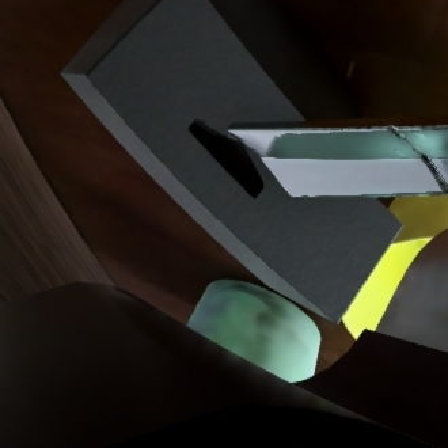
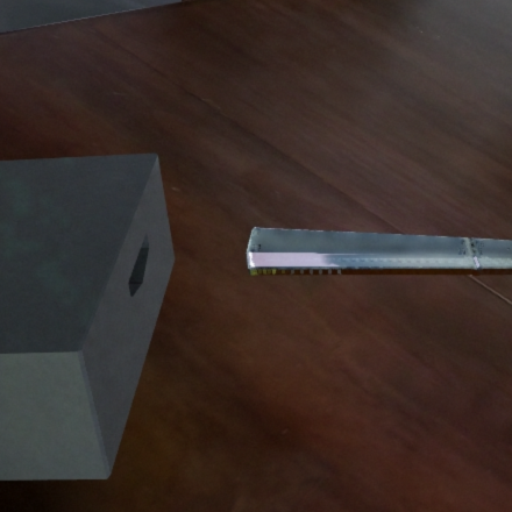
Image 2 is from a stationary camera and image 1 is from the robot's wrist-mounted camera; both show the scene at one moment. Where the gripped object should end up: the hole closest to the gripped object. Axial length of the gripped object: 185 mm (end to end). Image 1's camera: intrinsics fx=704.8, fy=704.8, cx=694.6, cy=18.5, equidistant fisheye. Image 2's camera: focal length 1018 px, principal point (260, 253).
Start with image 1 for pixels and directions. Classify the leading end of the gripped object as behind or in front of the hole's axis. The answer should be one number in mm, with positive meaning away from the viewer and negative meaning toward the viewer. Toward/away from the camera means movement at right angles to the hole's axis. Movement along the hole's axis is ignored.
-3

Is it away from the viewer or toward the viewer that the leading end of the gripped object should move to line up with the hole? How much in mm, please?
Away, 3 mm

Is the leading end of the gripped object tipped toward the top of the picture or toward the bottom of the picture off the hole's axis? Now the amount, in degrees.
Down, 6°

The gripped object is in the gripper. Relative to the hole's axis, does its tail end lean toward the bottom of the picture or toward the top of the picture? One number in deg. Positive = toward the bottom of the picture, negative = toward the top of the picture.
-6

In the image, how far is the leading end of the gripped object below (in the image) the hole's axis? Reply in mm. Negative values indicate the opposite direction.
-1
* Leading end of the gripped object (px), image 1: (261, 158)
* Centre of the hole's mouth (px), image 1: (231, 153)
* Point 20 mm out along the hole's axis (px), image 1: (268, 163)
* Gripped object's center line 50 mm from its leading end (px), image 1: (425, 155)
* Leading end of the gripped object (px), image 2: (246, 253)
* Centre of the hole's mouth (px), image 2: (140, 269)
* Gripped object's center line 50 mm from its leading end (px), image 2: (471, 256)
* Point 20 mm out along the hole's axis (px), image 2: (228, 265)
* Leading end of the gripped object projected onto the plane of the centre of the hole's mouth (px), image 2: (142, 257)
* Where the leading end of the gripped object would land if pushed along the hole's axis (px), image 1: (218, 147)

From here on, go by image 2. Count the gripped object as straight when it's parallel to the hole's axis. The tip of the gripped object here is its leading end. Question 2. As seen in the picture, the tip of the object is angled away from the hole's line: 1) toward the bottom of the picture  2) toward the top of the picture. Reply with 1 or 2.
2

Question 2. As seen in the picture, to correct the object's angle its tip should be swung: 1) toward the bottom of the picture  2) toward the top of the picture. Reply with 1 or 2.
1

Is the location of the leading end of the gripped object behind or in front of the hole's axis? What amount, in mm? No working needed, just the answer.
Behind, 2 mm

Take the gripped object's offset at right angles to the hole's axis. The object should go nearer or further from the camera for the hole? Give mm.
Nearer, 2 mm.
